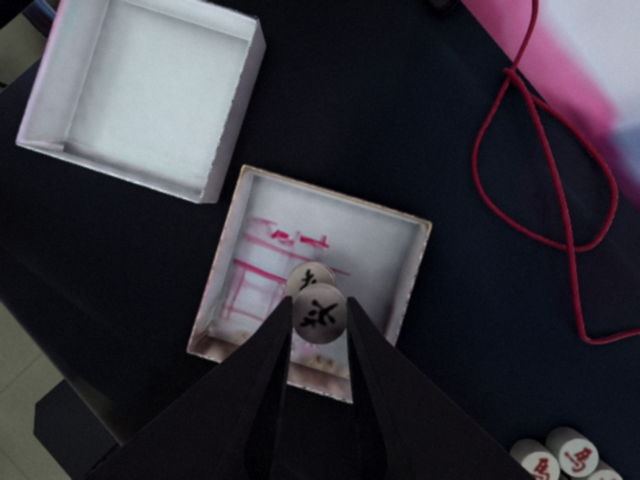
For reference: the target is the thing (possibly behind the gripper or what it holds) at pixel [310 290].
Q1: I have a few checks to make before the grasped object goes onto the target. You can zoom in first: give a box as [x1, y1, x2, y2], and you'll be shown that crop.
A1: [240, 230, 380, 370]
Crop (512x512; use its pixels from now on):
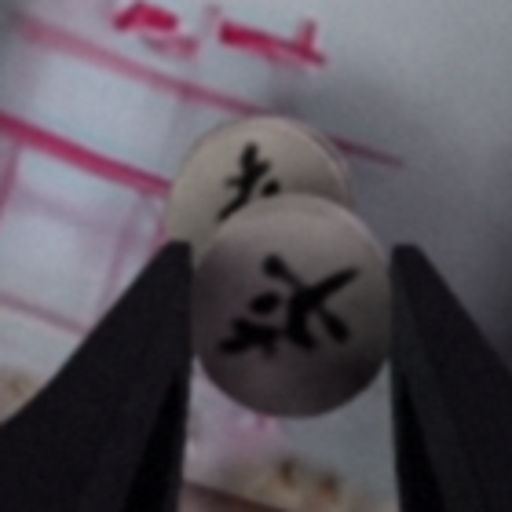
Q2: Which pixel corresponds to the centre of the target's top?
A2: (256, 219)
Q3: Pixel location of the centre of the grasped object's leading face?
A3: (292, 289)
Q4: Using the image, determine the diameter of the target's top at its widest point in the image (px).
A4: 185
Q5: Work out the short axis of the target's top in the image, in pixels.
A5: 181
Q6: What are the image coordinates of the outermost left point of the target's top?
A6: (163, 219)
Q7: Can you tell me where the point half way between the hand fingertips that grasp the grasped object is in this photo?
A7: (291, 278)
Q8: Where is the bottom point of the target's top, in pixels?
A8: (256, 313)
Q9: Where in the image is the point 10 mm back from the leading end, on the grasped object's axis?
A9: (291, 315)
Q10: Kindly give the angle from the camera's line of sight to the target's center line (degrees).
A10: 12.5
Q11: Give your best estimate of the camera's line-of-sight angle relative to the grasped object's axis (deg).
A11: 17.7
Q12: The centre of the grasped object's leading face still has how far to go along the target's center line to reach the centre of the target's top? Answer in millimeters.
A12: Hard to tell from nearly end-on: probably 2 to 16 mm. A look from the side would settle it.
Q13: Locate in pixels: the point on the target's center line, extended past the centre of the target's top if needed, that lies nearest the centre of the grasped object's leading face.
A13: (254, 229)
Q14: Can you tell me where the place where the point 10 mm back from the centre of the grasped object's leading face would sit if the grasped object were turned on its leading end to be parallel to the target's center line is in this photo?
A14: (291, 313)
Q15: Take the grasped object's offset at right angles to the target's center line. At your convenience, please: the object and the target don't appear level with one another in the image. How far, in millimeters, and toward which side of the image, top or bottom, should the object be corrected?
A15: Toward the top, 8.1 mm
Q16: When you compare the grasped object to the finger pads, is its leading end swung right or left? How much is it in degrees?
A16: 0.1 degrees right
